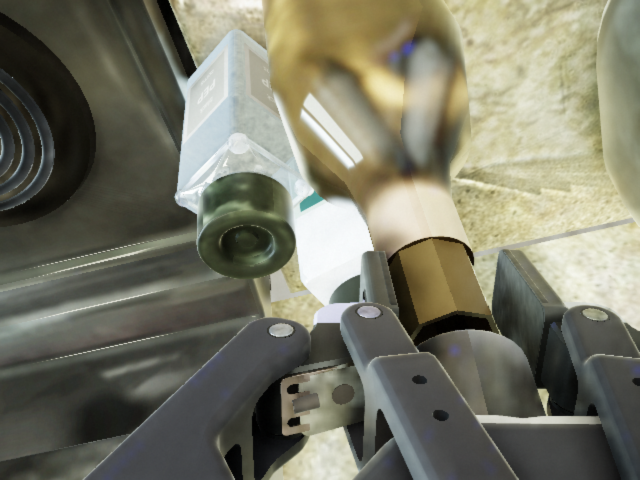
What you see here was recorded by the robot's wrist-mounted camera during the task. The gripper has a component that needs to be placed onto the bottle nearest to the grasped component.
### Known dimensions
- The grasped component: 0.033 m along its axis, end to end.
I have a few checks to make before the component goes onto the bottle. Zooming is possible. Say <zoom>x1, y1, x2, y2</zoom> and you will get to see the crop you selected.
<zoom>380, 260, 580, 460</zoom>
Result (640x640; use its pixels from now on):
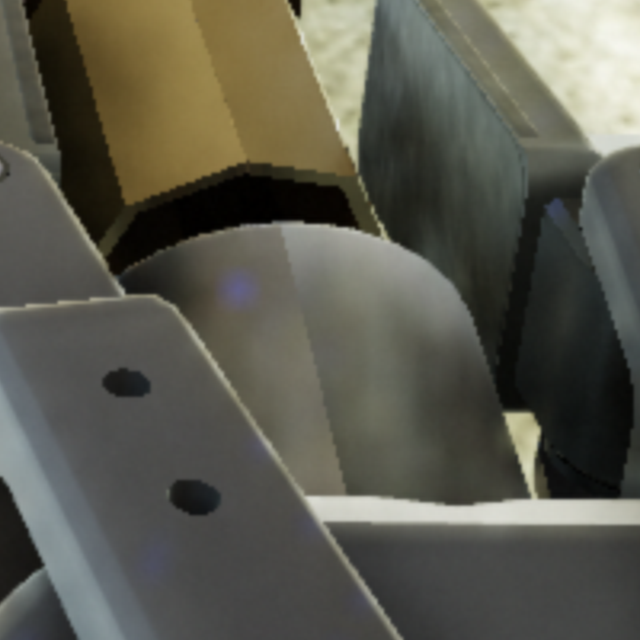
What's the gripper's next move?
Swing the component's rear end 5° to the right and 7° further from the camera, pivoting on its leading end. Move the component 3.9 mm further from the camera. Then push it straight on.
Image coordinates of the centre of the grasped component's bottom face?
(259, 351)
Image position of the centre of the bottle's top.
(229, 261)
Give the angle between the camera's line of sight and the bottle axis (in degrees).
57°
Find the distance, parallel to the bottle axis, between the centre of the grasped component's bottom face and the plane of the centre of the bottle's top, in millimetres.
10.8 mm
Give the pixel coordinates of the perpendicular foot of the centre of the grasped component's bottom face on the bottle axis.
(267, 376)
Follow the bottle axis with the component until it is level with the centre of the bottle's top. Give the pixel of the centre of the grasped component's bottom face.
(220, 235)
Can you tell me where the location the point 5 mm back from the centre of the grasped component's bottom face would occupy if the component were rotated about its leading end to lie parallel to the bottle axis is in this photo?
(278, 409)
